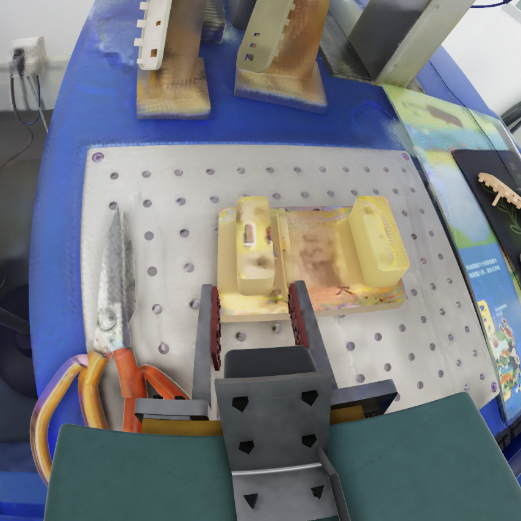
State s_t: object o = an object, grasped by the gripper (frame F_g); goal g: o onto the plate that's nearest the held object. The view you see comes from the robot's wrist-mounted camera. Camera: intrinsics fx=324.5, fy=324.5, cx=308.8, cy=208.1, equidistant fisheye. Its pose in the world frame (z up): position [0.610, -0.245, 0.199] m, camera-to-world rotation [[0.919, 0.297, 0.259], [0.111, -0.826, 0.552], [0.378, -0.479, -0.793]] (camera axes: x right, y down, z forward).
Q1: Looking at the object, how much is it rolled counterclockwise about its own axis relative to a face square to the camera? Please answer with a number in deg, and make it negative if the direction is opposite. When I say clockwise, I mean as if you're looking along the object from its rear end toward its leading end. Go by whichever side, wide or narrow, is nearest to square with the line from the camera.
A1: 23
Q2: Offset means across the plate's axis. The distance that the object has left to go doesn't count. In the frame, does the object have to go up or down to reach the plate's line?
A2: It has to go down in the frame.
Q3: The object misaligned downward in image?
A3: No
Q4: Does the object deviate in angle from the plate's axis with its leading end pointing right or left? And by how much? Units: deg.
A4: Right, 13 deg
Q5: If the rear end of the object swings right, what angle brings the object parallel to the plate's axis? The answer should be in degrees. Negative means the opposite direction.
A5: 13
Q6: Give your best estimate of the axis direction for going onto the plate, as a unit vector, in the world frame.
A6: [0.00, 0.00, -1.00]
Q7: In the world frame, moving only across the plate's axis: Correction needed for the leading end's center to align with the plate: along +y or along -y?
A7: -y
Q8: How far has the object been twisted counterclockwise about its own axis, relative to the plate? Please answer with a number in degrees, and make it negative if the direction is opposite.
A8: -11
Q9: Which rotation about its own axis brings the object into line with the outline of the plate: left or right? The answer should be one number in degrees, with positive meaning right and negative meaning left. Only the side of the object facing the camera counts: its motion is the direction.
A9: 11
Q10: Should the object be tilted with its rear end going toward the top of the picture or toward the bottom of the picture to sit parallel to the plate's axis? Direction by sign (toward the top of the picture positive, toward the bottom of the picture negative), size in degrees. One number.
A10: -9
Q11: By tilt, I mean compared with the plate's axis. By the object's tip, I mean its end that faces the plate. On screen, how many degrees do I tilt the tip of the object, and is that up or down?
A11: 9°, up
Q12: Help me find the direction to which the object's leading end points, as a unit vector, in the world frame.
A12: [0.24, -0.13, -0.96]
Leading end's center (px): [307, 263]
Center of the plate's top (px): [319, 301]
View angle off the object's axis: 32 deg
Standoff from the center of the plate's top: 21 mm
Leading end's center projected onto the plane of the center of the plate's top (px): [296, 273]
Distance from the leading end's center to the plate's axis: 25 mm
